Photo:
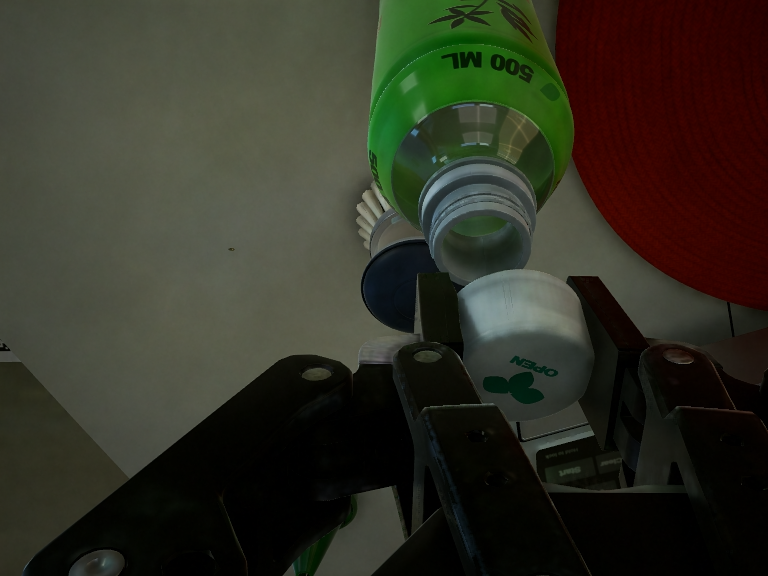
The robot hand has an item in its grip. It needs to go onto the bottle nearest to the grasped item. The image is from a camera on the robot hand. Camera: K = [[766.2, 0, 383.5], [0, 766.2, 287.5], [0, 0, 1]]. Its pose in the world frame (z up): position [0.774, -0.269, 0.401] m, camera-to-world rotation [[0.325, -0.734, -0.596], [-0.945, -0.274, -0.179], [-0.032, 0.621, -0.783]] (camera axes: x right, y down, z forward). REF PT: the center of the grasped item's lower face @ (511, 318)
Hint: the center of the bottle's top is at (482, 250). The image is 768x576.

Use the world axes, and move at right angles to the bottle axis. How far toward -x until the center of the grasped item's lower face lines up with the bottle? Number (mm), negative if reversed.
8.0

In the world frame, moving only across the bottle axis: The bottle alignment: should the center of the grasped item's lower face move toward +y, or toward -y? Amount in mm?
+y, 0.7 mm

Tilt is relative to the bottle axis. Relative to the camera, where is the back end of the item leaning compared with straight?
Away from the camera

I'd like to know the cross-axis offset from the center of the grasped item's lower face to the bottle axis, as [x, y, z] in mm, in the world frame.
[-8.0, 0.7, 0.0]

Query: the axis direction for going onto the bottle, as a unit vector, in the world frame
[0.00, 0.00, -1.00]

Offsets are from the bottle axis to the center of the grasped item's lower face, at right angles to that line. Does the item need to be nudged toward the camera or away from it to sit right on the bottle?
Away from it

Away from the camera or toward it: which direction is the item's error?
Toward the camera.
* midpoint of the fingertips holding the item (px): (504, 315)
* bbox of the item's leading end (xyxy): [442, 266, 581, 364]
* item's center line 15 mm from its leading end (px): (520, 371)
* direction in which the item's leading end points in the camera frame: [-0.01, -0.68, 0.73]
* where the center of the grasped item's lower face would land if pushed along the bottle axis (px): (497, 227)
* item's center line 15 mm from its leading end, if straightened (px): (518, 367)
